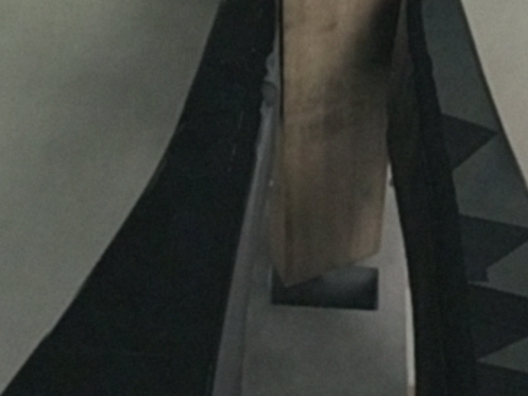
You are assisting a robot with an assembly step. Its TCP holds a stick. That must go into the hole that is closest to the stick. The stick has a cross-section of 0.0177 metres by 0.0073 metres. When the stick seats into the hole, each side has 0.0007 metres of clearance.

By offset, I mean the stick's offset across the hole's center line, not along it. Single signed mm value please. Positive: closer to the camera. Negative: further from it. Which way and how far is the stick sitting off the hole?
-1.6
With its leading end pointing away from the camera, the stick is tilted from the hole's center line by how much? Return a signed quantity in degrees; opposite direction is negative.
+1
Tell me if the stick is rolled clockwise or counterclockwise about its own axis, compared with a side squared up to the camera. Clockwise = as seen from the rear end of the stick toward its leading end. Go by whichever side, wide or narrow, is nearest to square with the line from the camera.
counterclockwise
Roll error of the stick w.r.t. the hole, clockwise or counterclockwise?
counterclockwise
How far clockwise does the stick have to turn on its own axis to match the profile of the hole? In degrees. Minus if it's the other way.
+27
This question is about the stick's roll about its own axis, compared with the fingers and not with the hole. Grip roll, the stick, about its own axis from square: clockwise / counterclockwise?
counterclockwise
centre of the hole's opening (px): [323, 285]
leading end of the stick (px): [325, 254]
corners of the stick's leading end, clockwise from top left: [269, 255], [362, 221], [381, 253], [285, 290]
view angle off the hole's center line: 35°
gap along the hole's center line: 6.4 mm
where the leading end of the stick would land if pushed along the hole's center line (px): [324, 277]
